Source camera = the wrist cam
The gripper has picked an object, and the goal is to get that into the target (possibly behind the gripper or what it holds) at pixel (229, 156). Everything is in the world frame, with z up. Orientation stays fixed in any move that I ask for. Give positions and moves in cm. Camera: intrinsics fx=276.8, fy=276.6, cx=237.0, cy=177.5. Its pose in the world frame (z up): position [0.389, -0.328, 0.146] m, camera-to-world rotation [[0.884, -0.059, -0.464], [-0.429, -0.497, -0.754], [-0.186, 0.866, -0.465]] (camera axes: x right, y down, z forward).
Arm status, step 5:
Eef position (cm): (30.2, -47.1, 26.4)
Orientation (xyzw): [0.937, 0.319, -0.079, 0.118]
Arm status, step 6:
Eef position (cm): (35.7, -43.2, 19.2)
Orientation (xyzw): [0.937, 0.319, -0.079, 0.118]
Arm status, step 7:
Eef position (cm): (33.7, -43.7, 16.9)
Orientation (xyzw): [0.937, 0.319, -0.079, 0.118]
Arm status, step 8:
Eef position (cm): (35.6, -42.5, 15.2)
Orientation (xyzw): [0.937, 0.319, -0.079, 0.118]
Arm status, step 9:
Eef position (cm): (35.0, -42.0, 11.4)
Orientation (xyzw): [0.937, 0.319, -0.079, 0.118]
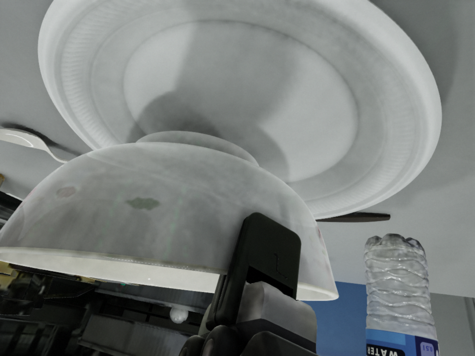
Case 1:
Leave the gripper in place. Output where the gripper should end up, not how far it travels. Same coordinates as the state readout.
(35.0, -42.0, 11.4)
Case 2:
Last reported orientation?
[0.937, 0.319, -0.079, 0.118]
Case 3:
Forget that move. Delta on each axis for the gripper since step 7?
(1.3, 1.7, -5.5)
